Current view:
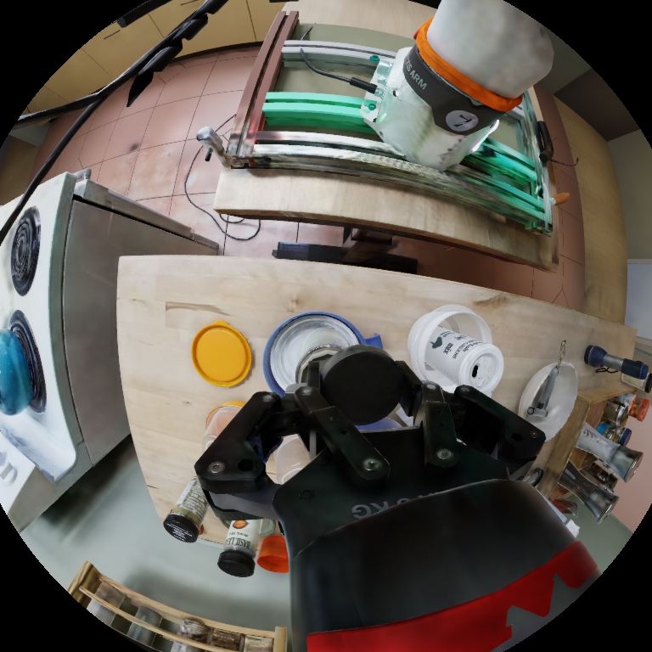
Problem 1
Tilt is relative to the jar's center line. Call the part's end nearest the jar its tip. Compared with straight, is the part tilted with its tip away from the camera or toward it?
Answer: It's tilted with its tip toward the camera.
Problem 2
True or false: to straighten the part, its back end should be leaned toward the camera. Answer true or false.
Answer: true
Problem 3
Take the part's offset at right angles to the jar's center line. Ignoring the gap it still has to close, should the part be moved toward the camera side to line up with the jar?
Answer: No
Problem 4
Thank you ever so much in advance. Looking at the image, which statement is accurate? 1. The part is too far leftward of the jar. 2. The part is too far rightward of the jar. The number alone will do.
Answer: 2
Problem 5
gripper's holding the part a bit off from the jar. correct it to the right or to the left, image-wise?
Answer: to the left
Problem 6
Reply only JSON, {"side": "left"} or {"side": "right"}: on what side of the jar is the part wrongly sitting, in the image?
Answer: {"side": "right"}
